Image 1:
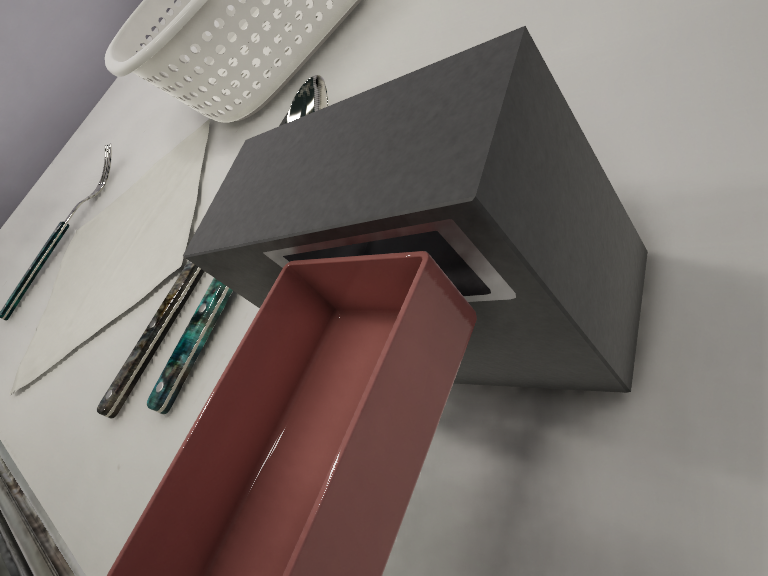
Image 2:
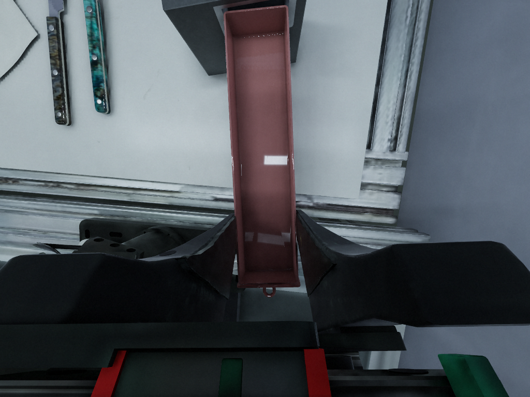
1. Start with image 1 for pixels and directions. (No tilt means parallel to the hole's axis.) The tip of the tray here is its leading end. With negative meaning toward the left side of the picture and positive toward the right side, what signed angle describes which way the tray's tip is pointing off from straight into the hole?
+5°
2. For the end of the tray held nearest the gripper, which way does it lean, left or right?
left
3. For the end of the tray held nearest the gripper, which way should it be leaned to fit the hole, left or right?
right
